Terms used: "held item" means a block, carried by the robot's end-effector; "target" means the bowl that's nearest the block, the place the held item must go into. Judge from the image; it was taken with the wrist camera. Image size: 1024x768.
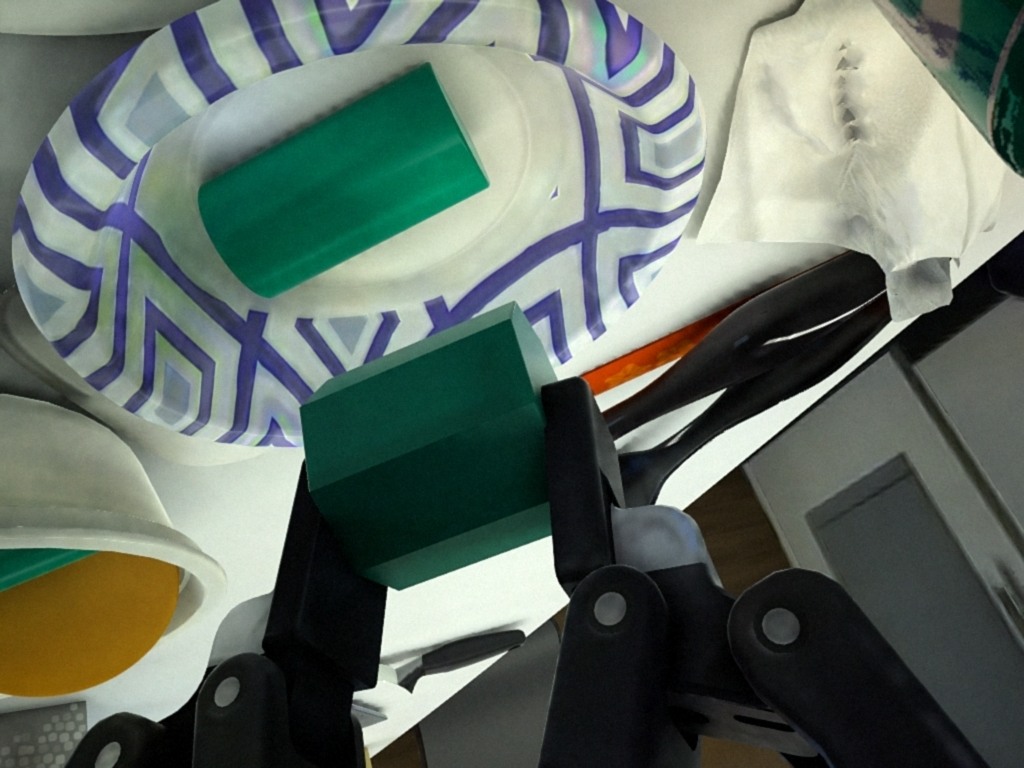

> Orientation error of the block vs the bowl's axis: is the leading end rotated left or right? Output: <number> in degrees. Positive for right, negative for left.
+3
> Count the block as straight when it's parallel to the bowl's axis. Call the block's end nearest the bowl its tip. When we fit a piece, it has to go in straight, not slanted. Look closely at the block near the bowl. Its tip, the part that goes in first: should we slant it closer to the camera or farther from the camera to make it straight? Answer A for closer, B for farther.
A
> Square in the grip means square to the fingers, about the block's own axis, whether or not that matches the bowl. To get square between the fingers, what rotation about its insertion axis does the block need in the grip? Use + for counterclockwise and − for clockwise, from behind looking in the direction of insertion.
2°
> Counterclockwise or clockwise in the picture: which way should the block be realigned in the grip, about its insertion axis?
counterclockwise
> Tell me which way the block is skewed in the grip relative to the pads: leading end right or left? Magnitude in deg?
left, 7 deg
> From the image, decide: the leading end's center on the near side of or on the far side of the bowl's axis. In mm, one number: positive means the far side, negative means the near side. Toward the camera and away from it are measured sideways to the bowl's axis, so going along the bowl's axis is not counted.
-16.1
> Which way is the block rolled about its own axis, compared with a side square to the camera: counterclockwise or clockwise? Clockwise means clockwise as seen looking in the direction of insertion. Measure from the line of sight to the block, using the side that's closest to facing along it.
counterclockwise
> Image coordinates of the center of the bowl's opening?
[406, 285]
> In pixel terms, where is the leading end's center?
[435, 360]
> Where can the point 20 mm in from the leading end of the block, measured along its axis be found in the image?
[456, 449]
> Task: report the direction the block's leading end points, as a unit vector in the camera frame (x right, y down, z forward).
[-0.25, -0.83, 0.50]
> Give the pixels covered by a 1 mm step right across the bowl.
4.3
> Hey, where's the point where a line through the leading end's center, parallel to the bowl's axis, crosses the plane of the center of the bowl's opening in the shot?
[398, 241]
